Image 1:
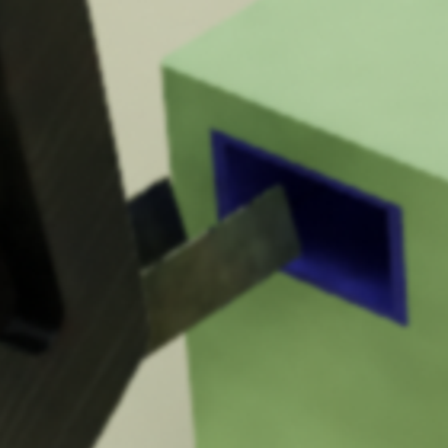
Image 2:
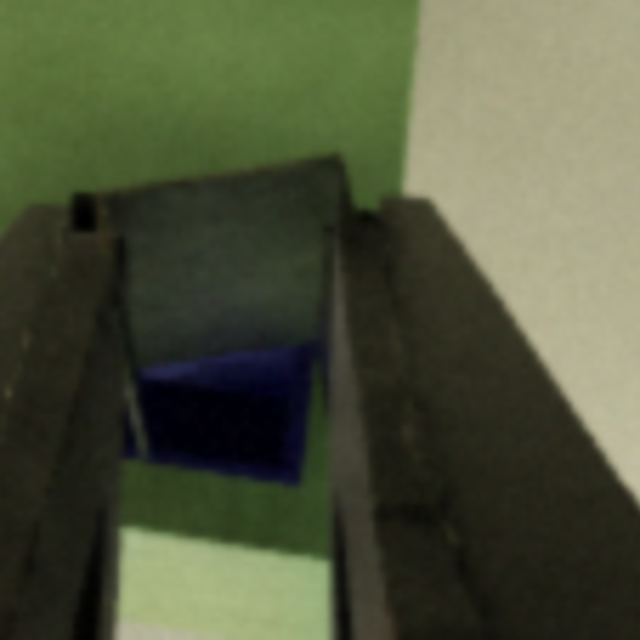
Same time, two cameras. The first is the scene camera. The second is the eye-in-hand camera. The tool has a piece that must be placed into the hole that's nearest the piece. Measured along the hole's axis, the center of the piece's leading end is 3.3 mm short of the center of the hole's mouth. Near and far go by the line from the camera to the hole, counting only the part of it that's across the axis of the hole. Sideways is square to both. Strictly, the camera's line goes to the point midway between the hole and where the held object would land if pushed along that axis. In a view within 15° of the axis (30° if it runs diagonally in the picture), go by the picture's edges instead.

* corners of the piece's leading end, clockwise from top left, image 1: [164, 176], [282, 184], [303, 255], [185, 244]
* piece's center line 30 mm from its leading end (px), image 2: [227, 252]
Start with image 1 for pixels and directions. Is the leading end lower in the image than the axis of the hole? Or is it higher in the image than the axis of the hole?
higher
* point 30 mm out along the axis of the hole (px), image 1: [13, 422]
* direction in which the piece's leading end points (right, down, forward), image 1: [0.70, -0.41, 0.58]
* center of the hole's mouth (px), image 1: [308, 226]
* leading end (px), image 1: [232, 215]
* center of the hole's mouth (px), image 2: [171, 377]
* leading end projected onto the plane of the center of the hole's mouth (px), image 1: [263, 195]
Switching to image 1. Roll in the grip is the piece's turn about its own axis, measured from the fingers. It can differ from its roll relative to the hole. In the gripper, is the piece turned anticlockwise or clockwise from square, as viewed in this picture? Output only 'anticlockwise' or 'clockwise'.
anticlockwise
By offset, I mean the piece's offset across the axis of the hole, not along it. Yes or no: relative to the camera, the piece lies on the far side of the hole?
Yes
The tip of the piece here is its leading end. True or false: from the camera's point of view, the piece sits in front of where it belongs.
False
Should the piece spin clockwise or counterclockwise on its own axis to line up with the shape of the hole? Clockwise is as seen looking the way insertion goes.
clockwise
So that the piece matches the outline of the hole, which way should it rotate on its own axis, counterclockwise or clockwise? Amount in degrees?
clockwise, 17 deg
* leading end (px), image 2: [232, 393]
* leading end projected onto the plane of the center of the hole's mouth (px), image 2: [232, 406]
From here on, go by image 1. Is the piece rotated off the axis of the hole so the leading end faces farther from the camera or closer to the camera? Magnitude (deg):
farther, 1 deg
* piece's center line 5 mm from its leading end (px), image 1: [185, 245]
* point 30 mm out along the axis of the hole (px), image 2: [153, 232]
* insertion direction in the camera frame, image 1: [0.71, -0.42, 0.57]
